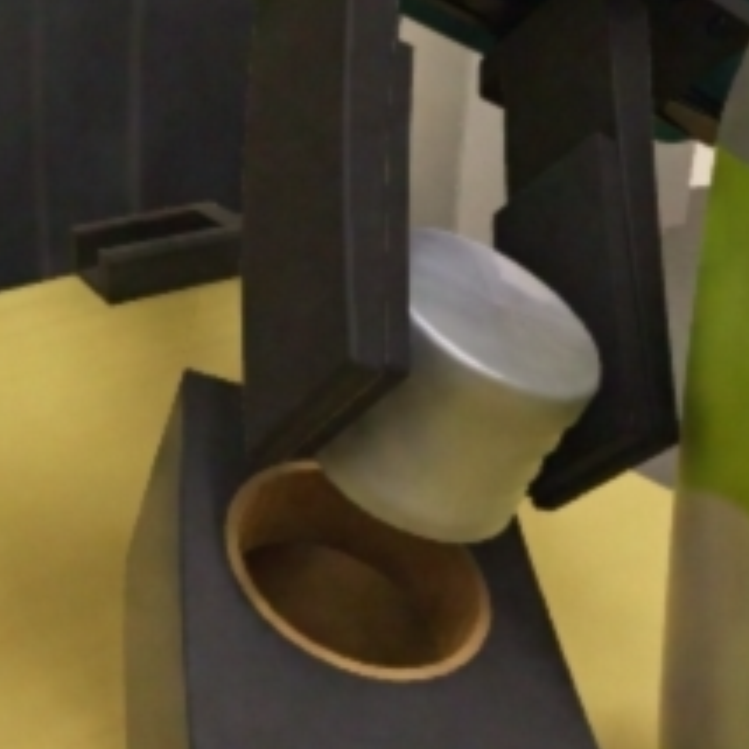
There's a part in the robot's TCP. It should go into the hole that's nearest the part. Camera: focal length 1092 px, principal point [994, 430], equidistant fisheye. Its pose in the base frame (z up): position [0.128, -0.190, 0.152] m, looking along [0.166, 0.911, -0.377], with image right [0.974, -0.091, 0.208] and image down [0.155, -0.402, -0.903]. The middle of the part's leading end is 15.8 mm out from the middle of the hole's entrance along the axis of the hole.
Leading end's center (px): [403, 457]
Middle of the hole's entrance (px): [361, 563]
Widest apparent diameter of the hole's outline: 263 px
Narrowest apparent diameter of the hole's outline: 170 px
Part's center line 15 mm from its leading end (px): [463, 356]
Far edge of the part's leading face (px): [431, 403]
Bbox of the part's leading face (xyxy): [292, 374, 509, 550]
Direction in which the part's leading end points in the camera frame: [-0.64, 0.74, 0.21]
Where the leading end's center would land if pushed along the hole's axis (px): [357, 553]
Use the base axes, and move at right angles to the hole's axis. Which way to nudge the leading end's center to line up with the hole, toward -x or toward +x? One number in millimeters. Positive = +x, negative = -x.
1.1
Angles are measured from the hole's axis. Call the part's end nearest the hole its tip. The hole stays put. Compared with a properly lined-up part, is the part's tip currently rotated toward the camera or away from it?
The tip is rotated 2.3° toward the camera.
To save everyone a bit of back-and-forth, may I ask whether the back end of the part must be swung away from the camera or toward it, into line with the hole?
Toward
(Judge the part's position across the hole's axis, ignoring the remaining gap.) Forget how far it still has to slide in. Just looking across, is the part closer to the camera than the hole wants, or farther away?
farther away
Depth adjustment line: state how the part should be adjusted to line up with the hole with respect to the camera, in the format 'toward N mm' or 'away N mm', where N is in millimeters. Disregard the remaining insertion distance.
toward 1.3 mm
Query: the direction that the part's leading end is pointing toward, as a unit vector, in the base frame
[-0.48, -0.05, -0.88]
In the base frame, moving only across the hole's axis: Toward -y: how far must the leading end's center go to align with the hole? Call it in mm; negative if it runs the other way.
1.2
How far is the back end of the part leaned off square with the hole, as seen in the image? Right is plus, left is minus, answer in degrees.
2.6°
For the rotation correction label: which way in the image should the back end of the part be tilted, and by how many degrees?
Left, 2.6°
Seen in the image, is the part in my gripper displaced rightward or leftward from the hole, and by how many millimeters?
Leftward, 1.0 mm
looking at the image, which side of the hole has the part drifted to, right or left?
left
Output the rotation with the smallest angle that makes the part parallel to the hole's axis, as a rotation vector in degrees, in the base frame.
[2, -2, -1]
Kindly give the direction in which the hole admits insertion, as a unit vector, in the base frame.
[-0.44, 0.00, -0.90]
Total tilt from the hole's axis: 3.5°
